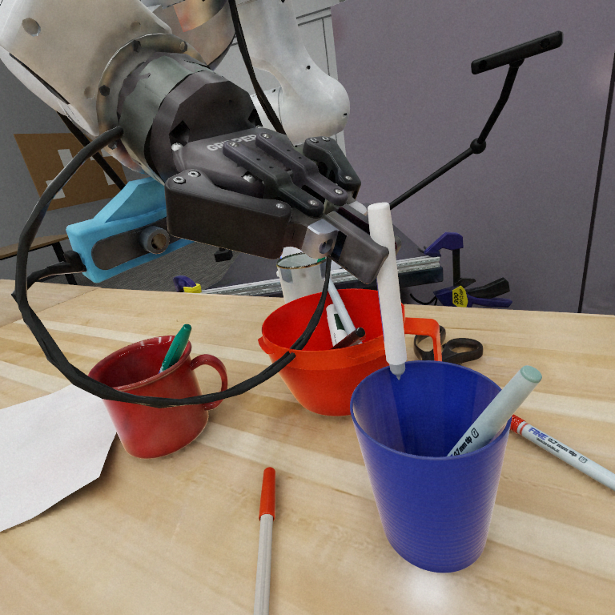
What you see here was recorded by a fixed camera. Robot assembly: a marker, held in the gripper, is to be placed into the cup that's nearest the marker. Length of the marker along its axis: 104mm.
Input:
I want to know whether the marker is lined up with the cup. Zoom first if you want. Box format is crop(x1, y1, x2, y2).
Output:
crop(315, 270, 615, 570)
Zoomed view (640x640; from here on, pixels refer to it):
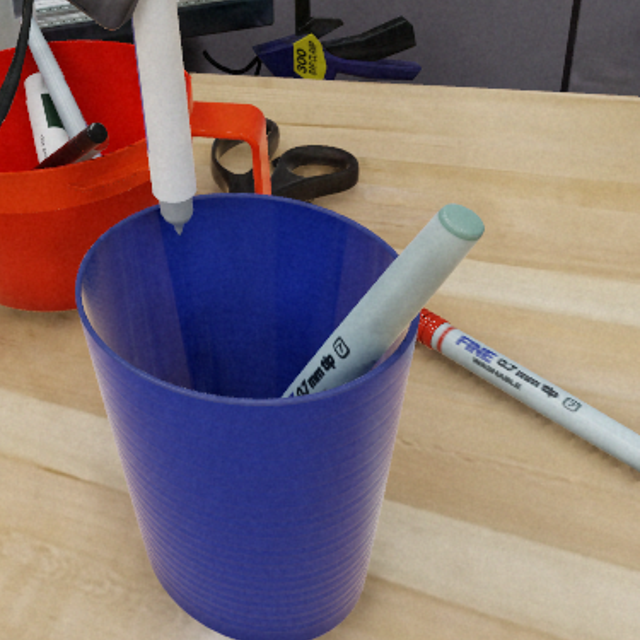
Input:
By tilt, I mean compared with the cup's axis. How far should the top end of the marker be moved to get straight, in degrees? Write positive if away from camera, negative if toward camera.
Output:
+4°
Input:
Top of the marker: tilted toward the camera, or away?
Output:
Toward
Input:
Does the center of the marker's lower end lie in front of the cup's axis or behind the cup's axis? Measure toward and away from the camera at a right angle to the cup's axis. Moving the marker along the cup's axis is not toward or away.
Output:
Behind
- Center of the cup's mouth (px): [236, 278]
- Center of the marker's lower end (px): [179, 233]
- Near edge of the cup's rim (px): [250, 398]
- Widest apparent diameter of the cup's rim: 333 px
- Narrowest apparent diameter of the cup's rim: 200 px
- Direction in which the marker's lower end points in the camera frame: [0.20, 0.88, 0.43]
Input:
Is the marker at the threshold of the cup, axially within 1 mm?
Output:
Yes
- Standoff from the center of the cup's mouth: 0.1 mm
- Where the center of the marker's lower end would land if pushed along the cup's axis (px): [179, 234]
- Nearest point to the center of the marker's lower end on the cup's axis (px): [236, 278]
